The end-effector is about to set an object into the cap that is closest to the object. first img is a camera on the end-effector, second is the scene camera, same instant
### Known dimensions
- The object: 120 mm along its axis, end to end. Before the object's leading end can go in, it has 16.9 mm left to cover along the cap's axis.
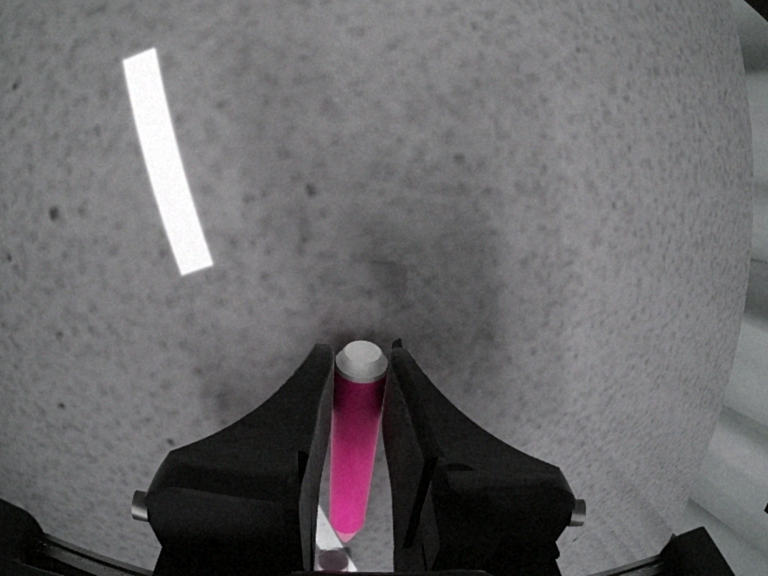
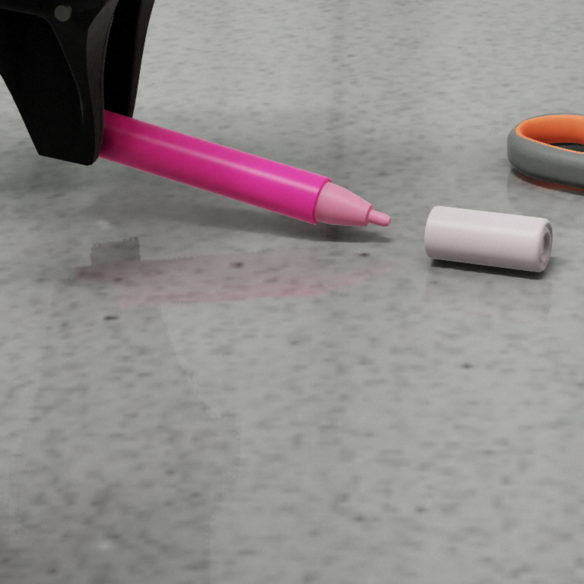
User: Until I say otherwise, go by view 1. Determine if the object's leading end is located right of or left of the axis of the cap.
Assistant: right
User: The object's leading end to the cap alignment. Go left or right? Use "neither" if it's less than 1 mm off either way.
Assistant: left
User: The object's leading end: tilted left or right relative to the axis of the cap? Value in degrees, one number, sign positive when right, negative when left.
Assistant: -1
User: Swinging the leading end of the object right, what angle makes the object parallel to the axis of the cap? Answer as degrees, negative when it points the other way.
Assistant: 1
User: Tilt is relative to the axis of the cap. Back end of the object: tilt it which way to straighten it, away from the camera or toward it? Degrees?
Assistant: Away from the camera, 12°
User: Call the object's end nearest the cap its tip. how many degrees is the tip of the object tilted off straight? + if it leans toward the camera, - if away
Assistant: -12°
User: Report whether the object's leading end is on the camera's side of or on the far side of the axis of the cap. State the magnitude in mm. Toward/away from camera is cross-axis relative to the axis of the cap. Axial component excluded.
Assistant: far side, 2 mm
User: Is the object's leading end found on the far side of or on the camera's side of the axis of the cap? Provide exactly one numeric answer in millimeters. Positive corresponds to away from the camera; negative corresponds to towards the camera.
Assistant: 2
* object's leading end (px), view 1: [345, 539]
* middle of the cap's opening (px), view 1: [332, 561]
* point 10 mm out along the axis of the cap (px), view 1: [333, 550]
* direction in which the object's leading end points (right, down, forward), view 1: [-0.11, 0.88, 0.47]
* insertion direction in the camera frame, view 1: [-0.09, 0.96, 0.28]
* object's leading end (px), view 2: [389, 221]
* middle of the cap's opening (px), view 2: [433, 231]
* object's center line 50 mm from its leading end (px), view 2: [244, 177]
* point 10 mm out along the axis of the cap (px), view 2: [403, 228]
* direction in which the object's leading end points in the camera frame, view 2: [0.91, 0.30, -0.27]
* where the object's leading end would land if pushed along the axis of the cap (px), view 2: [440, 228]
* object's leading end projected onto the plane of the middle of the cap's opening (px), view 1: [344, 558]
